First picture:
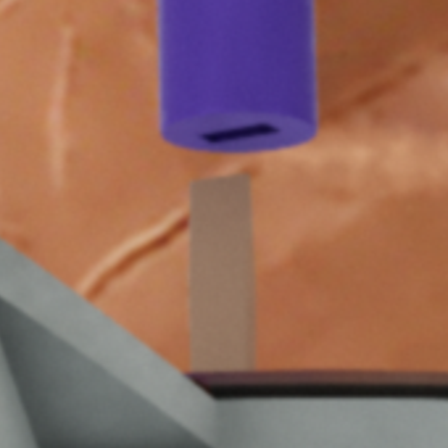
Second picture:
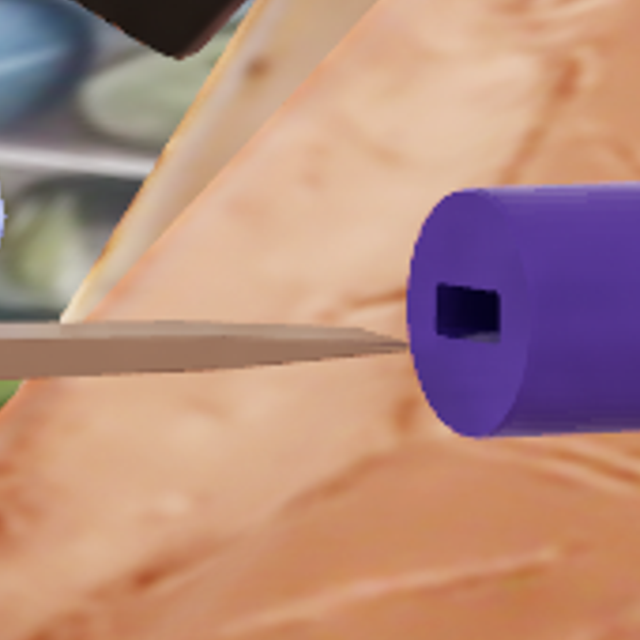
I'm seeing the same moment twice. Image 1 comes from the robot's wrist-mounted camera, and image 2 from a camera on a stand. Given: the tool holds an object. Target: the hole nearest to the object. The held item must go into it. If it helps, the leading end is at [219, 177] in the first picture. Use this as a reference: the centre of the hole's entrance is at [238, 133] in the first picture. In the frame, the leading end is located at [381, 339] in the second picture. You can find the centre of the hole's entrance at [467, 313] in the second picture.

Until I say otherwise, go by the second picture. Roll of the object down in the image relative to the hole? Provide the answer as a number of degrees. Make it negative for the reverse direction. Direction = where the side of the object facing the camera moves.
4

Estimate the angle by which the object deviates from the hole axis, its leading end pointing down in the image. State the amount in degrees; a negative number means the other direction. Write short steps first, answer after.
Leading end at [381, 339]
20 mm back along its center line: [136, 347]
If it were straight, that would be at [136, 349]
The difference has a component of 2.7 px up in the image
At about 14.13 px/mm, that's 2.7 / 14.13 = 0.2 mm
Its tail end leans asin(0.2 / 20) = 1° that way, so its leading end points down in the image
Final answer: 1

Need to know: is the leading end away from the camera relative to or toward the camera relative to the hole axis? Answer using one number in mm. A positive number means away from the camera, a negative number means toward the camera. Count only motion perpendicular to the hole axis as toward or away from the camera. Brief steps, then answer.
The second picture: leading end at [381, 339], hole at [467, 313]
The first picture: leading end at [219, 177], hole at [238, 133]
Let g be the gap along the axis, d the offset away from the second picture's camera, and s the offset downward in the second picture
s ≈ 1.6 mm
In the second picture it looks 6.2 mm out along the axis: 0.87 g + 0.5 d = 6.2
In the first picture it looks -2.4 mm across the axis (right is positive): -0.79 d + 0.61 s = -2.4
Solving: g = 4.7 mm, d = 4.3 mm
Final answer: 4.3
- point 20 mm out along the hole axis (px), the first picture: [242, 288]
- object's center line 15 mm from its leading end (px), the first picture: [221, 291]
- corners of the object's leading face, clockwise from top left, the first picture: [188, 181], [248, 172], [251, 173], [192, 182]
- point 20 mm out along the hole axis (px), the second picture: [222, 323]
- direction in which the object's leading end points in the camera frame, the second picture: [0.87, -0.01, 0.50]
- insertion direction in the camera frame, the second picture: [0.87, -0.02, 0.50]
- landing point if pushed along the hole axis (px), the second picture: [439, 336]
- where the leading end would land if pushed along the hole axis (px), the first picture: [218, 142]

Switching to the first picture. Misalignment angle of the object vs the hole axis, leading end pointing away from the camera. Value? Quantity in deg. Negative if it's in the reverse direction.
1

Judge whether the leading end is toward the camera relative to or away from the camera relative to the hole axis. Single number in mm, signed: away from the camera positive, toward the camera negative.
3.8

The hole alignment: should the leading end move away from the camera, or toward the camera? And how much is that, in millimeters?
toward, 3.8 mm
